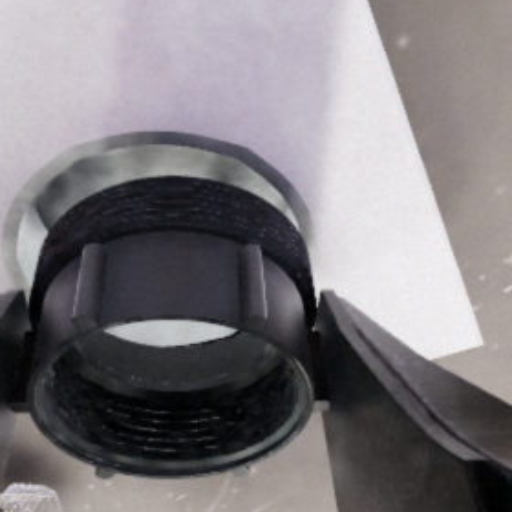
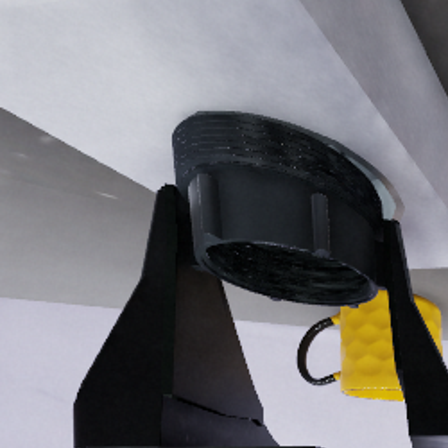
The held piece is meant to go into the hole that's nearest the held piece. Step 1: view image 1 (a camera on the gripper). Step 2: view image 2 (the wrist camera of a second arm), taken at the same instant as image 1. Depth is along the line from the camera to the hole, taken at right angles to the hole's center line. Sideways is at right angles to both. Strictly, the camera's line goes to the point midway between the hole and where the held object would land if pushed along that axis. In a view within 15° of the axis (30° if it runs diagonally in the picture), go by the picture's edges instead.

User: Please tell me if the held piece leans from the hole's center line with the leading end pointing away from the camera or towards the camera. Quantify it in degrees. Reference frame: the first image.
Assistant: towards, 1°

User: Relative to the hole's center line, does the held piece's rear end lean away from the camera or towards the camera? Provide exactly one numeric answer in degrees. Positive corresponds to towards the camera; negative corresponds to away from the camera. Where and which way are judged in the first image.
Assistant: -1

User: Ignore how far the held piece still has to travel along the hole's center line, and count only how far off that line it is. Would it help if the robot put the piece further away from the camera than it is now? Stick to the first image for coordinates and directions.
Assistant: No
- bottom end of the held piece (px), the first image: [176, 274]
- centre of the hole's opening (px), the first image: [161, 257]
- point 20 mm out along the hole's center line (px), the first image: [158, 333]
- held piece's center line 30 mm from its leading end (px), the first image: [173, 397]
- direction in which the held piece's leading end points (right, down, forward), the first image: [-0.02, -0.65, 0.76]
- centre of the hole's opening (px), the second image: [303, 188]
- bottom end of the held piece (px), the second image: [288, 180]
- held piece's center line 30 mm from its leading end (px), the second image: [294, 272]
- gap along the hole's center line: 1 mm
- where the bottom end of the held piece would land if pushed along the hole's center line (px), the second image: [288, 178]
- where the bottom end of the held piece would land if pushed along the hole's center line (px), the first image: [176, 272]

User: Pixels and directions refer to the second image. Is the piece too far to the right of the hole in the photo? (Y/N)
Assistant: N

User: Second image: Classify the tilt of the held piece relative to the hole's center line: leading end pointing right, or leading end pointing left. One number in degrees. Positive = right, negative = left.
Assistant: -1
